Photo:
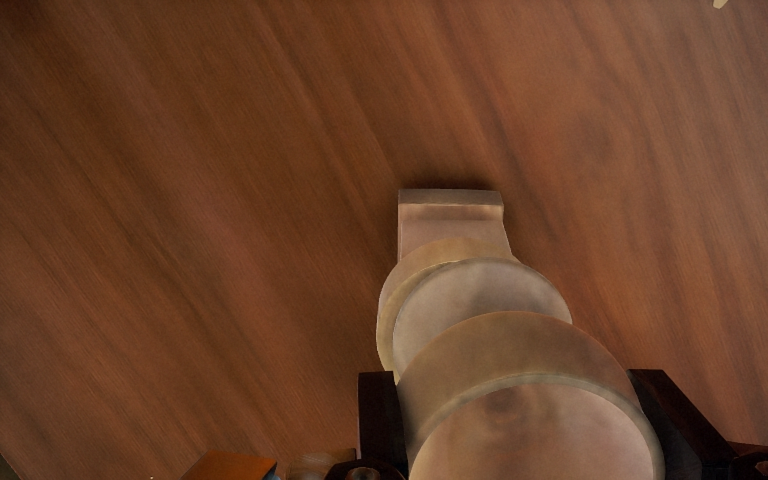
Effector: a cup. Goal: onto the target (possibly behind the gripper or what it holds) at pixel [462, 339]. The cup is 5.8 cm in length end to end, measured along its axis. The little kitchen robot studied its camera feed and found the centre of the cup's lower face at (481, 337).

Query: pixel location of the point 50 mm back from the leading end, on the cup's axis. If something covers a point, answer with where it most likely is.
(523, 466)
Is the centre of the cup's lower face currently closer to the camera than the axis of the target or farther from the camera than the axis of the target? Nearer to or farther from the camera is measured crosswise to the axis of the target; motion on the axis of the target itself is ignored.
closer
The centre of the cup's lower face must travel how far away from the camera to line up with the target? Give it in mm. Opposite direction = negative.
0.9
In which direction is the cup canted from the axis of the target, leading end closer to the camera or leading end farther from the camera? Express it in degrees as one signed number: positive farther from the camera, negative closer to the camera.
0
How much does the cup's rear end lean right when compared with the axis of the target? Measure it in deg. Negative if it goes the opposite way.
4
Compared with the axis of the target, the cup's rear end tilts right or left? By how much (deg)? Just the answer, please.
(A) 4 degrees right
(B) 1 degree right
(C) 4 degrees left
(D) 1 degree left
A
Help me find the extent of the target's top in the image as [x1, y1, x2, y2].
[376, 260, 548, 412]
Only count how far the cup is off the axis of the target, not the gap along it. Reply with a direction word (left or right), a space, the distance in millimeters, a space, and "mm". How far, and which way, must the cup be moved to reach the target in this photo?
left 4.5 mm
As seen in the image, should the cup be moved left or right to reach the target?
Left
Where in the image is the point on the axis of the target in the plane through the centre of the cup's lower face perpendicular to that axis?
(462, 343)
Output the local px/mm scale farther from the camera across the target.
3.7
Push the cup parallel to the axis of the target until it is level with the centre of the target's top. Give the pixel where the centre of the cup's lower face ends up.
(480, 333)
